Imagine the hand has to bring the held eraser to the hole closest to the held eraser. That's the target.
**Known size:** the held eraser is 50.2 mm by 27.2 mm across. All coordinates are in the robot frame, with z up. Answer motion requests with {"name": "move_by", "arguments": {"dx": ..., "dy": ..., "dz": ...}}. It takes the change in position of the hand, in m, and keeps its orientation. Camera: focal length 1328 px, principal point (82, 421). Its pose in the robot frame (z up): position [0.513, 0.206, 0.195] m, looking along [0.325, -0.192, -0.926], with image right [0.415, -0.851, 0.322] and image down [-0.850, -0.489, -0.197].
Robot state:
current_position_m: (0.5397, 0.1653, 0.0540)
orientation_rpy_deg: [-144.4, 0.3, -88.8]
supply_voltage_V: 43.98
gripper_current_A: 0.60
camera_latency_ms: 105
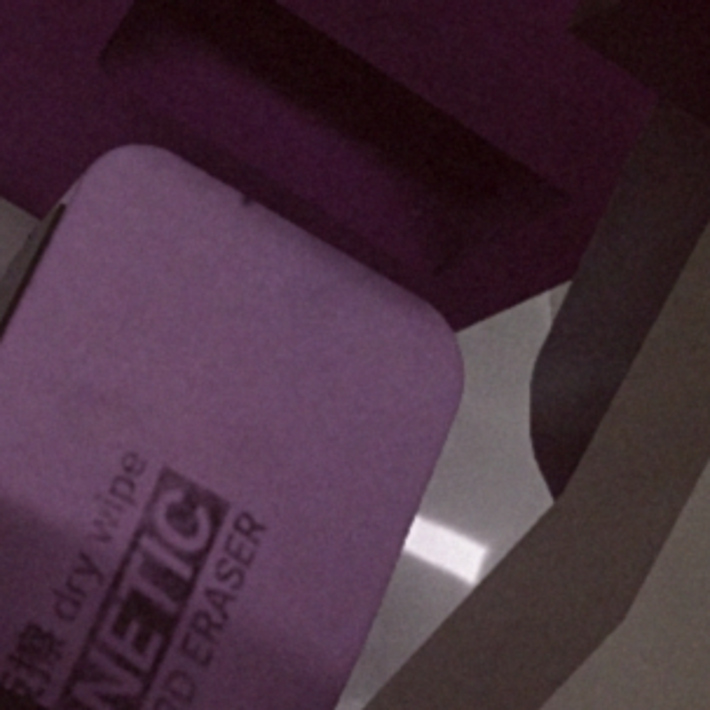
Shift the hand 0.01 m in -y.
{"name": "move_by", "arguments": {"dx": 0.0000, "dy": -0.0100, "dz": 0.0000}}

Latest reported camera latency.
105 ms
